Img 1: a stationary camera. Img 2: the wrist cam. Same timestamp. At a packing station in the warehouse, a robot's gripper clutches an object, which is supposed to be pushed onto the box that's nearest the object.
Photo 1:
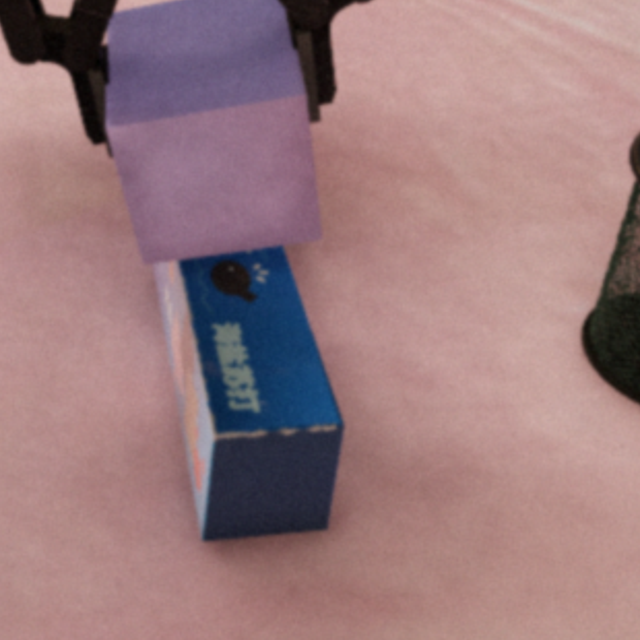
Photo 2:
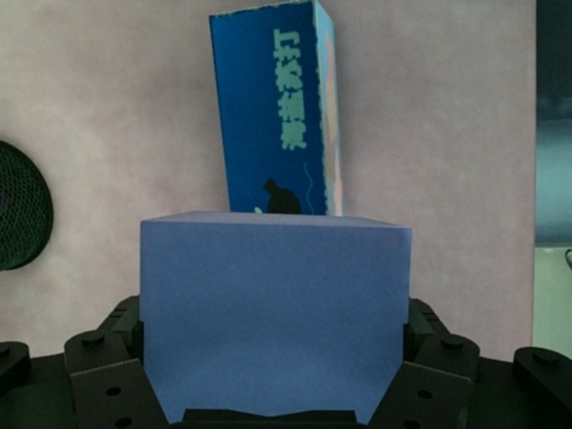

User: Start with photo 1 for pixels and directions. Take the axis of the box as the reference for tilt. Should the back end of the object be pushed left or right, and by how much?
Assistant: Right, 11°

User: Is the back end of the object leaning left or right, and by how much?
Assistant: Left, 11°

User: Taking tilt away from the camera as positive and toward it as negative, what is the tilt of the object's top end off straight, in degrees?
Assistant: -12°

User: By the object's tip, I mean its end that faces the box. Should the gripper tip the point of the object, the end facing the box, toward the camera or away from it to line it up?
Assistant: Toward the camera

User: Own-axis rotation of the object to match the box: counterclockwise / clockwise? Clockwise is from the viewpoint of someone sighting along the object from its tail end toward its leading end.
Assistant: Counterclockwise

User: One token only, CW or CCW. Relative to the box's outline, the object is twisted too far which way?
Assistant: CW

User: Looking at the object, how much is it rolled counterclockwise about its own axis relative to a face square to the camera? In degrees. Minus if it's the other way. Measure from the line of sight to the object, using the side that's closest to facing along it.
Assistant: -4

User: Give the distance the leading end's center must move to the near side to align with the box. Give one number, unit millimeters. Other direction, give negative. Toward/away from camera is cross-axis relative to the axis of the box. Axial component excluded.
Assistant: 12.3

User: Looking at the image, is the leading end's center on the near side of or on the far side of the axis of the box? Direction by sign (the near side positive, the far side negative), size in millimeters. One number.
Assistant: -12.3
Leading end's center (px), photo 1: (227, 191)
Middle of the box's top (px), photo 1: (230, 249)
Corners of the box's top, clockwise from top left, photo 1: (147, 125), (242, 121), (346, 425), (212, 433)
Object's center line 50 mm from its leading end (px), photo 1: (208, 94)
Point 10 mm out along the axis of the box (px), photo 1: (231, 229)
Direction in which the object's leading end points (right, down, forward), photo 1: [0.20, 0.66, 0.72]
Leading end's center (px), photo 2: (275, 299)
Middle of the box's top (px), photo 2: (281, 255)
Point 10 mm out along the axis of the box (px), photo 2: (277, 262)
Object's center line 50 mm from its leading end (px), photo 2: (273, 336)
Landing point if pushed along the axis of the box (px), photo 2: (285, 282)
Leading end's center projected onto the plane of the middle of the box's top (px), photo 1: (224, 232)
